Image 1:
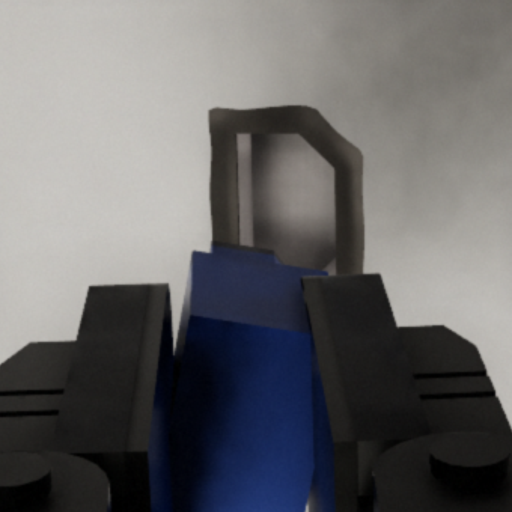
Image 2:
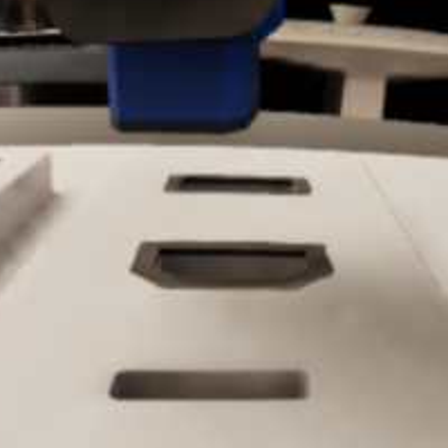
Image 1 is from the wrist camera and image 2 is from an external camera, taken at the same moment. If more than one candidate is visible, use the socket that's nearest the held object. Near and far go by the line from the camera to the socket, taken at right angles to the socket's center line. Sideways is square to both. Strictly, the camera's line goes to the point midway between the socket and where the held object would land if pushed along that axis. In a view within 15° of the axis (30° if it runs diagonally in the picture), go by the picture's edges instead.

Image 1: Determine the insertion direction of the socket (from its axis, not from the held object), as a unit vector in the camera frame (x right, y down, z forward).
[0.15, -0.24, 0.96]

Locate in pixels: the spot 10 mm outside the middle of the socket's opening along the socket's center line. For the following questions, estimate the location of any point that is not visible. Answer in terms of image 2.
[232, 178]

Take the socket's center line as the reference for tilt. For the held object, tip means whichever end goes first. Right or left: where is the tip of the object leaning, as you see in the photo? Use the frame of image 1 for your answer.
left

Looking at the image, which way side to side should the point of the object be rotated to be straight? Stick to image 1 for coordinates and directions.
Right

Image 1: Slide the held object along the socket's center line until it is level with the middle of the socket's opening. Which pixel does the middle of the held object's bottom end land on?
[259, 282]

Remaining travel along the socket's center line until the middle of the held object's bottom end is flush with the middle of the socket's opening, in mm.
15.8 mm

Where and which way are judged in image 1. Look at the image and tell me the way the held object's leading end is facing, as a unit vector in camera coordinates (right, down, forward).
[0.00, -0.30, 0.95]

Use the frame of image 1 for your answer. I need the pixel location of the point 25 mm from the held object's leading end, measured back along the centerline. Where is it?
[242, 439]

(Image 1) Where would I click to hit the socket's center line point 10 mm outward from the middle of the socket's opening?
[274, 249]

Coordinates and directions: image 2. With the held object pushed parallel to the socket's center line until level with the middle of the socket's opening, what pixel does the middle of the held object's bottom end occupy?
[180, 253]

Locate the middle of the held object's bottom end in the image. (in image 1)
[238, 328]

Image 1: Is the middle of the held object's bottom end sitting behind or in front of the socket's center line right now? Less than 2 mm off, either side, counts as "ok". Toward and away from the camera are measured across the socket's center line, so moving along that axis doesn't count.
behind

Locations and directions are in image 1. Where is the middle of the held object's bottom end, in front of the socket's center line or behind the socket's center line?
behind

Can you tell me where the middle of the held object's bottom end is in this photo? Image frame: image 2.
[182, 122]

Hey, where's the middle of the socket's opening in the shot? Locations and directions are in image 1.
[285, 224]

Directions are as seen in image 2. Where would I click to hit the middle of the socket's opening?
[229, 262]
